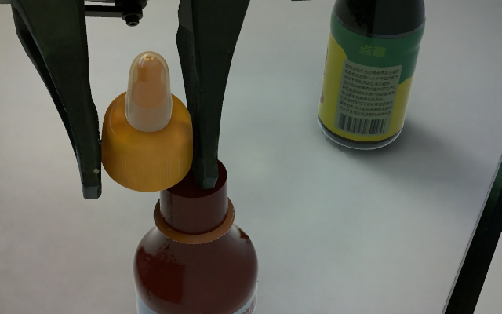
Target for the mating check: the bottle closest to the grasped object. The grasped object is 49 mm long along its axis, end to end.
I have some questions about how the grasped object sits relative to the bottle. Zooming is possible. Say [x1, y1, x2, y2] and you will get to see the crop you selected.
[10, 0, 260, 250]
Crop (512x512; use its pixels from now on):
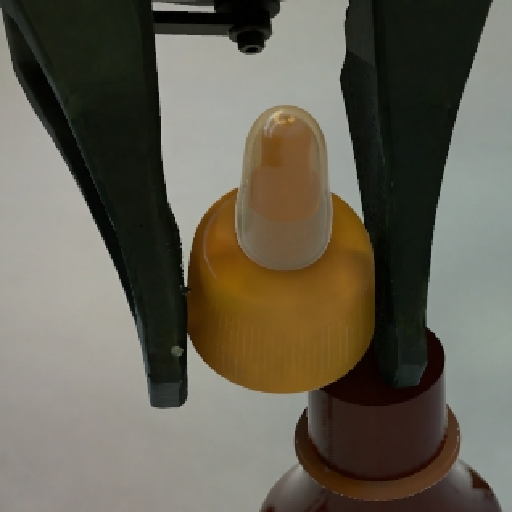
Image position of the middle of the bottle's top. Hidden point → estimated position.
(375, 357)
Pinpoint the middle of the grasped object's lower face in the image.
(280, 316)
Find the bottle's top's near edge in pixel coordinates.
(378, 406)
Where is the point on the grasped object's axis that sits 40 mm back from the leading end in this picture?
(289, 167)
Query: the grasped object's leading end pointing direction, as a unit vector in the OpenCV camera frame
[-0.13, 0.58, 0.81]
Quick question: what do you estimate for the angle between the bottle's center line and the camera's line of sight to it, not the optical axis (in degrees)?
47.5°
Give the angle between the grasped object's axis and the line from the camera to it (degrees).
35.4°
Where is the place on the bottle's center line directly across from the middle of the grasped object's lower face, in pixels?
(375, 325)
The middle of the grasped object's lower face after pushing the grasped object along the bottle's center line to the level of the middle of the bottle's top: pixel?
(282, 349)
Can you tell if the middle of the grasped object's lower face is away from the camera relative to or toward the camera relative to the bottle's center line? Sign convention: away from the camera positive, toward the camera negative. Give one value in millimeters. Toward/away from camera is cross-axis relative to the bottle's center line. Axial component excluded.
3
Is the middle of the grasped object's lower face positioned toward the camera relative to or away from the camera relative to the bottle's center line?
Away
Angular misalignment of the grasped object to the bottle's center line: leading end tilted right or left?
Left
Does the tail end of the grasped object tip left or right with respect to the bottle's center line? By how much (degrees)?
Right, 4.3°
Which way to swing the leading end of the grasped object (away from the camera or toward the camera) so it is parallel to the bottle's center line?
Toward
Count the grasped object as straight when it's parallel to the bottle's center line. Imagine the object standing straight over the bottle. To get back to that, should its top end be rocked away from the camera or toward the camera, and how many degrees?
Away from the camera, 13.5 degrees.
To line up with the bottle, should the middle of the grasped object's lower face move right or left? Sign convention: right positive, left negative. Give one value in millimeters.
16
